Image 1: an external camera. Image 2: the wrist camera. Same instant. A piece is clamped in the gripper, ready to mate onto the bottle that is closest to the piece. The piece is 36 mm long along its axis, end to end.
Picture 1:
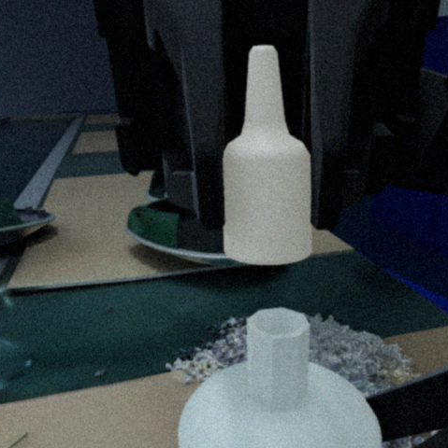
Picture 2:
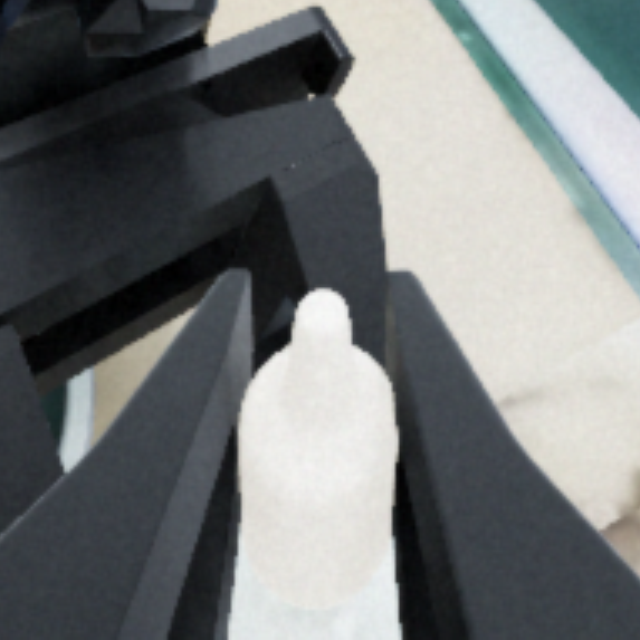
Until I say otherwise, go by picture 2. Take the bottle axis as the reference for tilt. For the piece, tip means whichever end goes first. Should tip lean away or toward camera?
toward
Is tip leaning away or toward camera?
away
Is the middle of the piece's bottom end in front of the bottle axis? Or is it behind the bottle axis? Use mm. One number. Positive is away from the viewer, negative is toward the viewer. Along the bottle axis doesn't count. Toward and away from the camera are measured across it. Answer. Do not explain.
-2
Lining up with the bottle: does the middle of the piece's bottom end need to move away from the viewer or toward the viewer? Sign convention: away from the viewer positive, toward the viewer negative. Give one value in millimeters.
+2
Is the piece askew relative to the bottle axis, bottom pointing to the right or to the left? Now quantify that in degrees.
1° right
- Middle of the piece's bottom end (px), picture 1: (267, 249)
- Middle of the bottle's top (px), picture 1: (277, 322)
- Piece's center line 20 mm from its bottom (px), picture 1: (268, 144)
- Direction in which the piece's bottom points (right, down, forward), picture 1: [0.02, 0.93, 0.36]
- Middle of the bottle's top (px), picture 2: (301, 566)
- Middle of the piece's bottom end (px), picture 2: (317, 510)
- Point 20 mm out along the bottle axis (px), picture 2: (300, 469)
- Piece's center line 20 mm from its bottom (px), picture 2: (314, 405)
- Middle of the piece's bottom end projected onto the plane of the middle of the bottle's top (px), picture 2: (317, 582)
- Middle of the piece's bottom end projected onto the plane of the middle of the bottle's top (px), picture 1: (268, 318)
